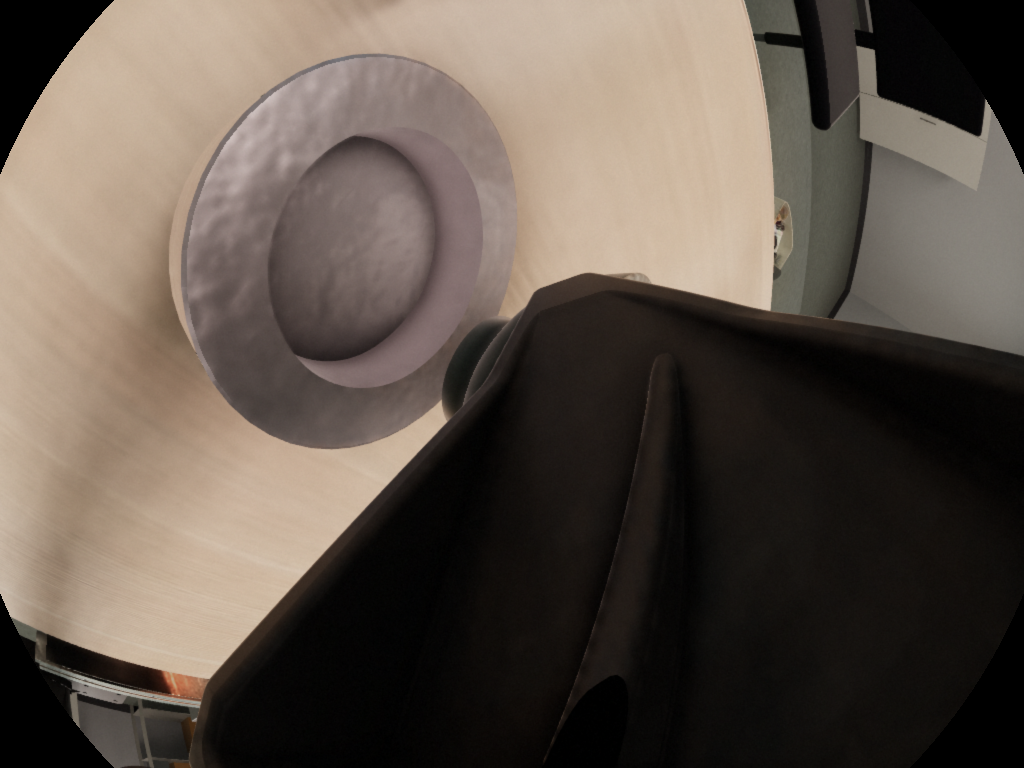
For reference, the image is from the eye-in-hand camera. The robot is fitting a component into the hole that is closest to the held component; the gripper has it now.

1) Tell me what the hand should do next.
Move the component 19 mm toward the top of the picture and 30 mm toward the viewer. Then slide it straight in.
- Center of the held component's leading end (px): (486, 375)
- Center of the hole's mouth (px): (396, 261)
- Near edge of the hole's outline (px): (281, 208)
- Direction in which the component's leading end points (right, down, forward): [-0.79, -0.37, 0.48]
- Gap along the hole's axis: 17 mm
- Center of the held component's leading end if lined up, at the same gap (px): (445, 274)
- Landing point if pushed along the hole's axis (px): (442, 355)
